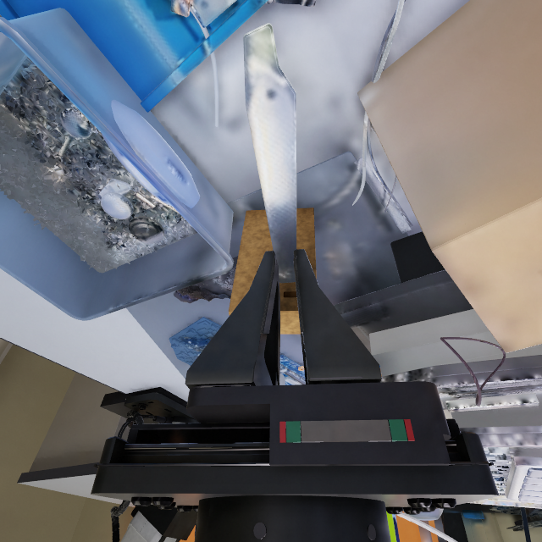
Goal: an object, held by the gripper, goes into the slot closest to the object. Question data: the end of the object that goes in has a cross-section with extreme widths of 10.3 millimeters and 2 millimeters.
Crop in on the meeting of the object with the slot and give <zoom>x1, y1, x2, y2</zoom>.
<zoom>230, 220, 340, 330</zoom>
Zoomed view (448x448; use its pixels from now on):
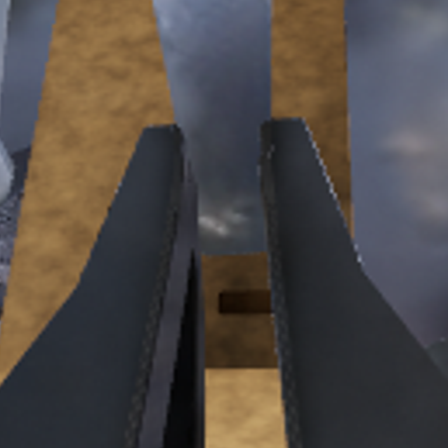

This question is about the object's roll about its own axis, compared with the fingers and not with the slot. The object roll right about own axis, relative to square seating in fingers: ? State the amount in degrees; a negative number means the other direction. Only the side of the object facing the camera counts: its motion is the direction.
1

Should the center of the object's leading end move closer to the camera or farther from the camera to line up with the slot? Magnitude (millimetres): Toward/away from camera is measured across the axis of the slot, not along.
2 mm farther

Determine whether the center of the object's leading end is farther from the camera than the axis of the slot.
no

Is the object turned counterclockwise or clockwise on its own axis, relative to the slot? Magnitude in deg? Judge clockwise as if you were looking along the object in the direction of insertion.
4° counterclockwise

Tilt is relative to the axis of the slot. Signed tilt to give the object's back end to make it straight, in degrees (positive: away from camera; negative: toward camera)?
+5°

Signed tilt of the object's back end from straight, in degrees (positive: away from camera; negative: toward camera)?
-5°
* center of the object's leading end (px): (236, 250)
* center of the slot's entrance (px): (262, 302)
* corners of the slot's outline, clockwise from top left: (218, 291), (308, 289), (308, 314), (217, 315)
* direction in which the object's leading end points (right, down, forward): [0.09, 0.60, 0.79]
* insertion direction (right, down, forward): [0.10, 0.67, 0.74]
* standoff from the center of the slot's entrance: 14 mm
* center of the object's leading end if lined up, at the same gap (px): (257, 238)
